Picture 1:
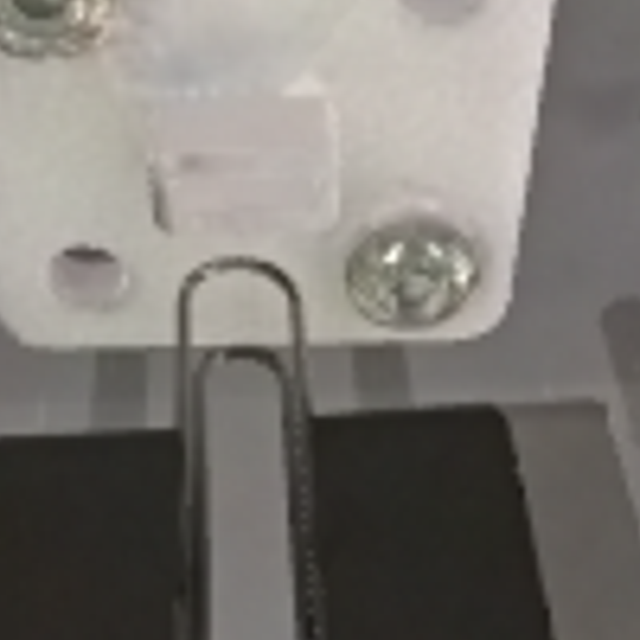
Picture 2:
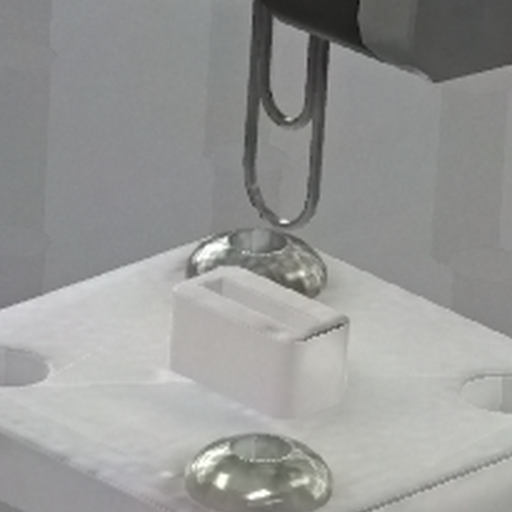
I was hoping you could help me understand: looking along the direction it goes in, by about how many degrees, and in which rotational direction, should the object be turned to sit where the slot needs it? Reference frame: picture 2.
4.3° counterclockwise
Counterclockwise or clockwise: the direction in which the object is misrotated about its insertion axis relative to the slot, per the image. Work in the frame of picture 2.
clockwise
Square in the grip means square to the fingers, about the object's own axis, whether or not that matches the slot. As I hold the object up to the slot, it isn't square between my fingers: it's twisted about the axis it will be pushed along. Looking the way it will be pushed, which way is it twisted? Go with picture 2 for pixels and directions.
Clockwise
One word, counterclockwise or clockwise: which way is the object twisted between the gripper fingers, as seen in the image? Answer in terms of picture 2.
clockwise
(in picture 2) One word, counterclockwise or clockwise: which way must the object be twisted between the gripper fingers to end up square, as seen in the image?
counterclockwise
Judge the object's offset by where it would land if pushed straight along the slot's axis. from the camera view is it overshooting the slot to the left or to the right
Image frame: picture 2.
to the right
